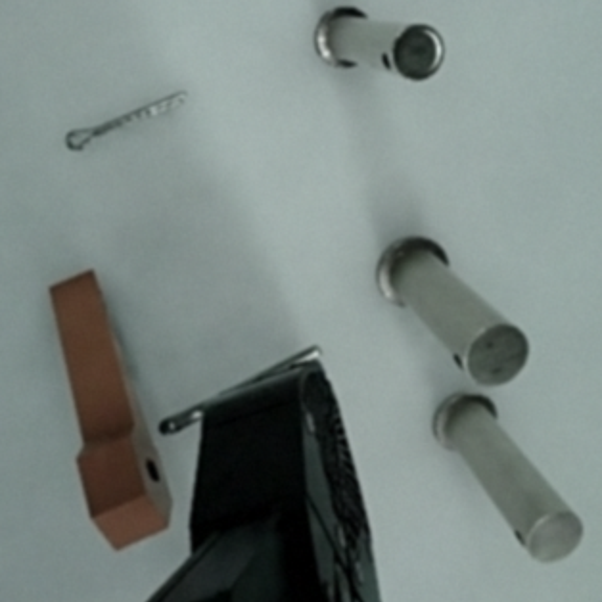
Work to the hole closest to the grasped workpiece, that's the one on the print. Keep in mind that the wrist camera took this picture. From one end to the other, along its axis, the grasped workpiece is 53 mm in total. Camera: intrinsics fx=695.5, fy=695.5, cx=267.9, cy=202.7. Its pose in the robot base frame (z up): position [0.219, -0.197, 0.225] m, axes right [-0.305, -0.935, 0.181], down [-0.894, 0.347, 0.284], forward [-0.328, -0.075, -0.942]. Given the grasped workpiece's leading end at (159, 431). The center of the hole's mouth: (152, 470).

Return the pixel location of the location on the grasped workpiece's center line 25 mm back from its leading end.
(235, 393)

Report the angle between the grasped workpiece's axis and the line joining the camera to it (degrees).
78

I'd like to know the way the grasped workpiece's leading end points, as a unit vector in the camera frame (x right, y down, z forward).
[-0.90, 0.44, -0.07]

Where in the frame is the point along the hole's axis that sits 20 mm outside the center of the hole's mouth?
(216, 442)

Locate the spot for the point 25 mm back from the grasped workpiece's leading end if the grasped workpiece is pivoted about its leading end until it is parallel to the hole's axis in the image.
(237, 397)

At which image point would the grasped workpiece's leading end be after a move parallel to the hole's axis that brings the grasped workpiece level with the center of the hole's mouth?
(143, 438)

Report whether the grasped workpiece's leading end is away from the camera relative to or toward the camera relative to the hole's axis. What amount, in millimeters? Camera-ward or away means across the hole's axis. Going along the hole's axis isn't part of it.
Can't tell exactly from this view: somewhere between 7 mm toward and 4 mm away. A closer look or another angle would help.

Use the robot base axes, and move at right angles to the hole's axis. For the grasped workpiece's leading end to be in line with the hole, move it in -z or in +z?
+z

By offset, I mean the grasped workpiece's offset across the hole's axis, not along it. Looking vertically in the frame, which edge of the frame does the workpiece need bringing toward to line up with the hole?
The bottom edge

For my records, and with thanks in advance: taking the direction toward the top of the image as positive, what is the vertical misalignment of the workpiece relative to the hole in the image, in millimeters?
+9 mm

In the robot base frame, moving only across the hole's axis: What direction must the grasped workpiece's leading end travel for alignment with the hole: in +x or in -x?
-x

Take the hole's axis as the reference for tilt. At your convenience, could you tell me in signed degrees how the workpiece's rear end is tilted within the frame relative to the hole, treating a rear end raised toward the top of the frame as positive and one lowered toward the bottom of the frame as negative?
+3°

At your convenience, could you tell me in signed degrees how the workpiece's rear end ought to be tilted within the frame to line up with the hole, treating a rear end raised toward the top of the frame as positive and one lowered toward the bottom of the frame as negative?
-3°

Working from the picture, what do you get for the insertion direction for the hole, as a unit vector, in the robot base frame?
[-0.04, 1.00, 0.00]

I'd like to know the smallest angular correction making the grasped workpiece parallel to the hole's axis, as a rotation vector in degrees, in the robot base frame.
[-1, 0, -3]

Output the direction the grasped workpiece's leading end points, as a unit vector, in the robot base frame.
[-0.09, 1.00, 0.02]
